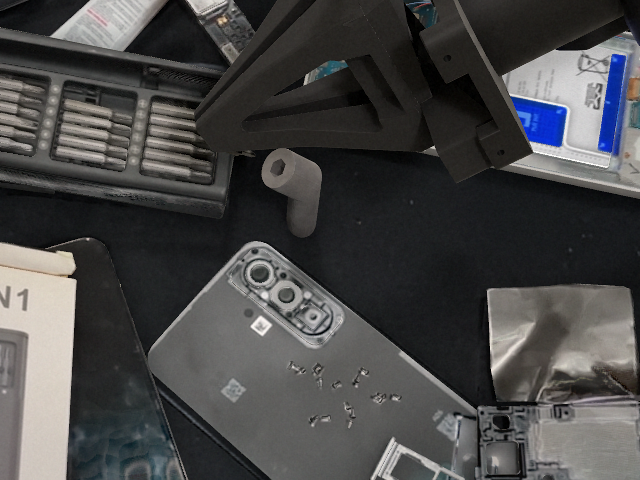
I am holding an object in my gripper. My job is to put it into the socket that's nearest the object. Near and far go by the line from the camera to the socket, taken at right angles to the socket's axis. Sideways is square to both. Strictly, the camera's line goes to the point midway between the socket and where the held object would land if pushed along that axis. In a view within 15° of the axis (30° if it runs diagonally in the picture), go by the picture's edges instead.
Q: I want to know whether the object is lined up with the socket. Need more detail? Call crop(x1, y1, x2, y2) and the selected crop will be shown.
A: crop(210, 110, 310, 210)
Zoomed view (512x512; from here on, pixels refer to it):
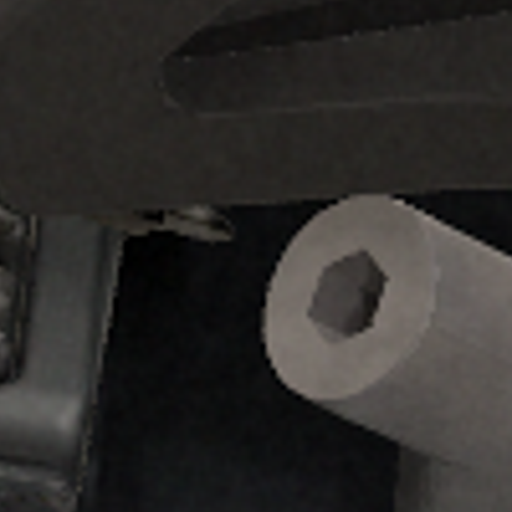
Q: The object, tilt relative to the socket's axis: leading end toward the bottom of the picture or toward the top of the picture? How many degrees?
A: up, 5°
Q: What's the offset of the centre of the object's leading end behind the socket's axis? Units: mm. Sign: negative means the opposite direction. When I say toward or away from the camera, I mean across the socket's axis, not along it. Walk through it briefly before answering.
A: Leading end at (228, 232), socket at (347, 297)
Gap along the axis ≈ 18.0 mm
Pushed straight in, it lands at (383, 309)
Its miss has a component of 38.1 px toward the viewer
Scale that way ≈ 9.64 px/mm
Offset = 38.1 / 9.64 = 4.0 mm
So: -4.0
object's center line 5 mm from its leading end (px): (185, 217)
